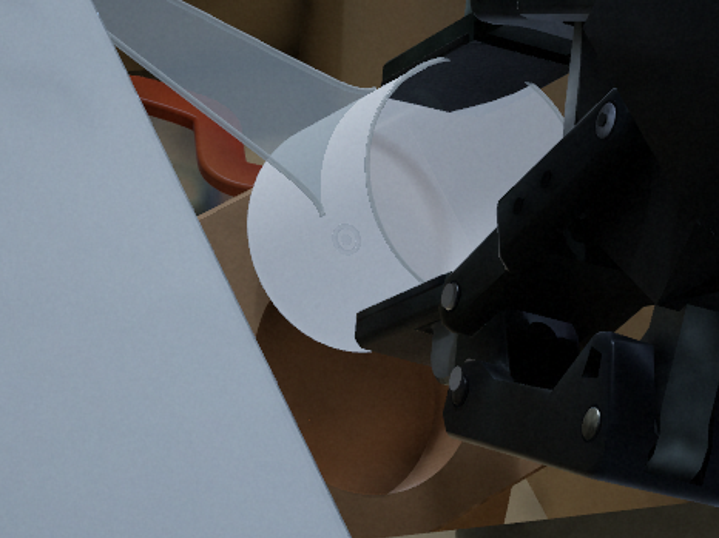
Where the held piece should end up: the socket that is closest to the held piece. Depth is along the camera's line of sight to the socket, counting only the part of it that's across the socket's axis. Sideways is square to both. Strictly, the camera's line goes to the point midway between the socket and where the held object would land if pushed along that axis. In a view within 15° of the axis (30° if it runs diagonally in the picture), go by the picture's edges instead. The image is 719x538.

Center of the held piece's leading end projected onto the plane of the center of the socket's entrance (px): [336, 244]
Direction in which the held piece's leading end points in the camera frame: [-0.52, 0.18, 0.83]
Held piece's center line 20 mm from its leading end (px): [398, 217]
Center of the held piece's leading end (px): [345, 240]
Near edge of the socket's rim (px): [266, 420]
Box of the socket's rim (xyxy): [253, 252, 474, 494]
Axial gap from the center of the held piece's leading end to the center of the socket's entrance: 0.4 cm
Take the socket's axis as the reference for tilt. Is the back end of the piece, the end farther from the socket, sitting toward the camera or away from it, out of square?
Away from it
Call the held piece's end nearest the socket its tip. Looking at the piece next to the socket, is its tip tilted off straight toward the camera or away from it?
Its tip is tilted off toward the camera.
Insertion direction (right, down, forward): [-0.47, 0.19, 0.86]
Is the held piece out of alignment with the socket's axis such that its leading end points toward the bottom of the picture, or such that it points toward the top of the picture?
Up
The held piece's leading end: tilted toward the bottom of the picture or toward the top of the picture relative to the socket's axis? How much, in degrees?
2° up
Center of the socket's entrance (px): [365, 372]
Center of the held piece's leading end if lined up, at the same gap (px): [375, 369]
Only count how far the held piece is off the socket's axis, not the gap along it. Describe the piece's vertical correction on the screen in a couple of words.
Move it down
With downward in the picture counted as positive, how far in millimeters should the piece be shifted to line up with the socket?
+25 mm
